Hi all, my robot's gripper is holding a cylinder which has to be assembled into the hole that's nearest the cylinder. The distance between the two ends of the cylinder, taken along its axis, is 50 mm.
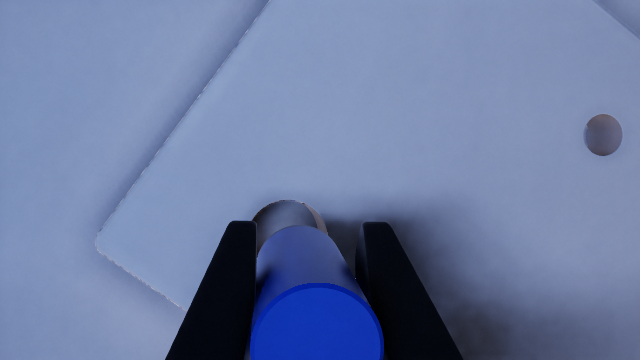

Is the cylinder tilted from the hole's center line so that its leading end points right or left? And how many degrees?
4.7° right
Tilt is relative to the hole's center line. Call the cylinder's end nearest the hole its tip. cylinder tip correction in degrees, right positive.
-4.7
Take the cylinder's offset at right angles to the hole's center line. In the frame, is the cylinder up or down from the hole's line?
It's down from the line in the frame.
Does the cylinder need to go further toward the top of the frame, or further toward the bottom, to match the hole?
Further toward the top
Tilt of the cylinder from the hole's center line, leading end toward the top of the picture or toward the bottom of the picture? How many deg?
2.6° up
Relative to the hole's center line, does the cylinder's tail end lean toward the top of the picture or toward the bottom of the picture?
Down
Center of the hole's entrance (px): (287, 240)
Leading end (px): (299, 267)
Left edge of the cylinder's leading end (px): (255, 267)
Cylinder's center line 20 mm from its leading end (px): (304, 291)
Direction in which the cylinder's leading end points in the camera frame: [-0.07, -0.08, 0.99]
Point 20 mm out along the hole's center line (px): (299, 253)
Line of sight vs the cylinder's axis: 11.4°
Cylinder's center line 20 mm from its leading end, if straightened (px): (314, 285)
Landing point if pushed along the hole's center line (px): (290, 256)
